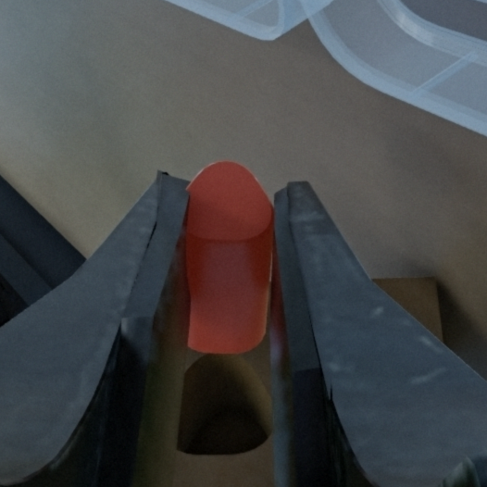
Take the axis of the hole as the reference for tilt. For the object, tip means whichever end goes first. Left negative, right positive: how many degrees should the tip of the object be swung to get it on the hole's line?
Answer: 5°
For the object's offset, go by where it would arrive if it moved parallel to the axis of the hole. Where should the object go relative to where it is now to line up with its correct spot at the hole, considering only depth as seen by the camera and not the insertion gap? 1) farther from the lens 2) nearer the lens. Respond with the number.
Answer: 2
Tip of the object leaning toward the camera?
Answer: No
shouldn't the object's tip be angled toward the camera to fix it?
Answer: yes
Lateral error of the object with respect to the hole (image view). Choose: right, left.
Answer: Right
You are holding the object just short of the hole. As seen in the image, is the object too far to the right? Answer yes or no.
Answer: Yes
